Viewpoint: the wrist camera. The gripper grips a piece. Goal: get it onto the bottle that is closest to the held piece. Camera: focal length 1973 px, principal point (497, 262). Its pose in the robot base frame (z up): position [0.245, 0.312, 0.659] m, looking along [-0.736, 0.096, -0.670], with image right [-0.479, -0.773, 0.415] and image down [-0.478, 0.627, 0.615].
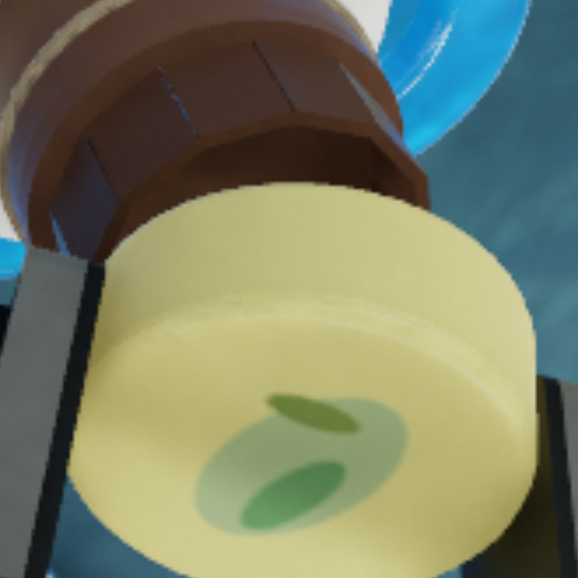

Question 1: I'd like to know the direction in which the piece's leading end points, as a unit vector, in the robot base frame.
[-0.17, -0.38, -0.91]
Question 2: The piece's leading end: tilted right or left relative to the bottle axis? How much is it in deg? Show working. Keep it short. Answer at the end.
Leading end at (311, 338)
10 mm back along its center line: (303, 424)
If it were straight, that would be at (351, 412)
The difference has a component of 48.3 px left
At about 11.68 px/mm, that's 48.3 / 11.68 = 4.1 mm
Its back end leans asin(4.1 / 10) = 24° that way, so its leading end points right
=> Right, 24°
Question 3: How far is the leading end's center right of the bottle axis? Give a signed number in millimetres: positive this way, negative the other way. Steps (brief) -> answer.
Leading end at (311, 338), bottle at (265, 264)
Gap along the axis ≈ 10.9 mm
Pushed straight on, it lands at (269, 263)
Its miss has a component of 4.6 px right
Scale that way ≈ 10.78 px/mm
Offset = 4.6 / 10.78 = 0.4 mm
=> 0.4
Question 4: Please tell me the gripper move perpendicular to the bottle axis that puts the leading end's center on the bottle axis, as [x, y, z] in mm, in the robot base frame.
[0.3, 0.4, 0.0]
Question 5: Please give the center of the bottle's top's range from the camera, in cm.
18.5 cm
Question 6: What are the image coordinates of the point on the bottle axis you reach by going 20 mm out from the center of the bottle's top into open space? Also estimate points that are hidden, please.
(343, 407)
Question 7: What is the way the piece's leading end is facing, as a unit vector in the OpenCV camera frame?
[0.00, -0.71, 0.70]
